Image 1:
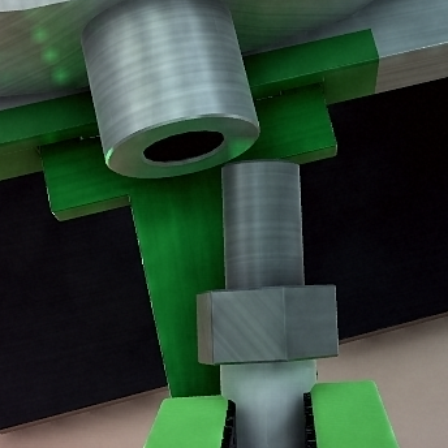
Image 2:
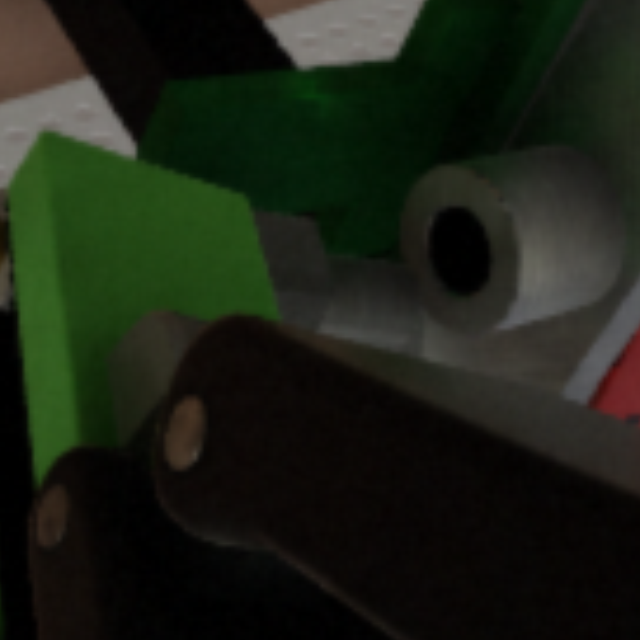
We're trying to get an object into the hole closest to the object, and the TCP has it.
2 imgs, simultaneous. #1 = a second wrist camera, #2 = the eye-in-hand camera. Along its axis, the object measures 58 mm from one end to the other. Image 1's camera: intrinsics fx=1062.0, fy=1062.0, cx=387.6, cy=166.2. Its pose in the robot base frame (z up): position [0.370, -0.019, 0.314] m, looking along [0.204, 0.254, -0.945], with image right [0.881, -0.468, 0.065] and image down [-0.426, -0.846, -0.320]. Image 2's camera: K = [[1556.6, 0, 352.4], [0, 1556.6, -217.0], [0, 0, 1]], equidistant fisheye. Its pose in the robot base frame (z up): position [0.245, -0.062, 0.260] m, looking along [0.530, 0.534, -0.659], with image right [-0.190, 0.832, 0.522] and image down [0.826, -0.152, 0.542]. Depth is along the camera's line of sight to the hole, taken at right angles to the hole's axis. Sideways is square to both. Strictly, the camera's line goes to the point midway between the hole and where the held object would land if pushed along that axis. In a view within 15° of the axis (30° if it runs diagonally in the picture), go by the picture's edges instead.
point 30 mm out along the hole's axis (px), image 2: (236, 292)
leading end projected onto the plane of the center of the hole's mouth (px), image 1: (252, 133)
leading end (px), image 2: (394, 305)
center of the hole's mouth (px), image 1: (184, 148)
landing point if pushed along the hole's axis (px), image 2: (423, 299)
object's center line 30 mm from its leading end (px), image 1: (269, 400)

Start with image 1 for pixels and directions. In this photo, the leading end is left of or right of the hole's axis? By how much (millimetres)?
right, 9 mm

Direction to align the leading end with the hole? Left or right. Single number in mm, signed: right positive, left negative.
-9

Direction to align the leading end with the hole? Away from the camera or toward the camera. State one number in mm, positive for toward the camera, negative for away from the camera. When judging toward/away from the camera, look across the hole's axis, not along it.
1

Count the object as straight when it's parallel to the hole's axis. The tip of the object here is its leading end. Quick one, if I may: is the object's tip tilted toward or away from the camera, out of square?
Toward
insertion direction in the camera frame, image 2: [0.78, 0.04, 0.62]
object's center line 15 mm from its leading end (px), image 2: (290, 292)
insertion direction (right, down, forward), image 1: [-0.26, -0.93, 0.27]

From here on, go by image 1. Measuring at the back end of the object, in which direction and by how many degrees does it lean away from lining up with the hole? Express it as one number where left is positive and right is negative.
+11°

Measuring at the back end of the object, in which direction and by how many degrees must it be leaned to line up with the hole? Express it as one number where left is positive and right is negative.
-11°
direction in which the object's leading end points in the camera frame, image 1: [-0.05, -0.99, 0.13]
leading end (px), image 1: (260, 164)
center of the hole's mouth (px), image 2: (457, 250)
